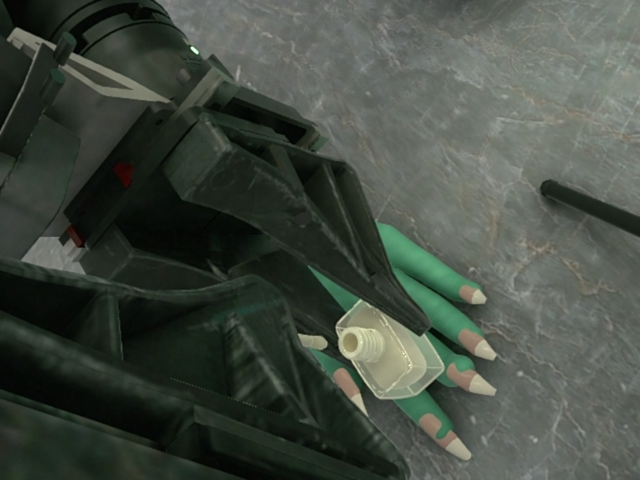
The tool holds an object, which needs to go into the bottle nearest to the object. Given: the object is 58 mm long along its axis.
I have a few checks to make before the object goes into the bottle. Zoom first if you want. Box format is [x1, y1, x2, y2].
[280, 280, 380, 380]
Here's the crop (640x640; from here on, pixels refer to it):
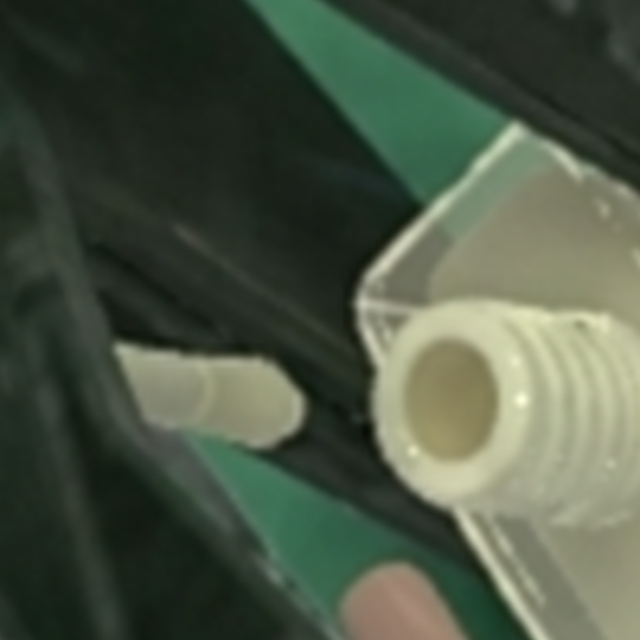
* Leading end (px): (288, 408)
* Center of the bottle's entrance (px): (447, 400)
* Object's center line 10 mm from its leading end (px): (180, 391)
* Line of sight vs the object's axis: 35°
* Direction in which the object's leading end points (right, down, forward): [0.57, 0.23, 0.79]
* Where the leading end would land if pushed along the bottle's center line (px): (396, 427)
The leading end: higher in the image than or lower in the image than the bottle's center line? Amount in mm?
Lower, 2.0 mm
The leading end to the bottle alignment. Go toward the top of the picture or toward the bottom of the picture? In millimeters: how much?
Up, 2.0 mm
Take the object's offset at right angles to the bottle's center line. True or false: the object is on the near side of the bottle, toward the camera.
False
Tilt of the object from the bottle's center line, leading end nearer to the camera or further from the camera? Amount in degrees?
Further, 1°
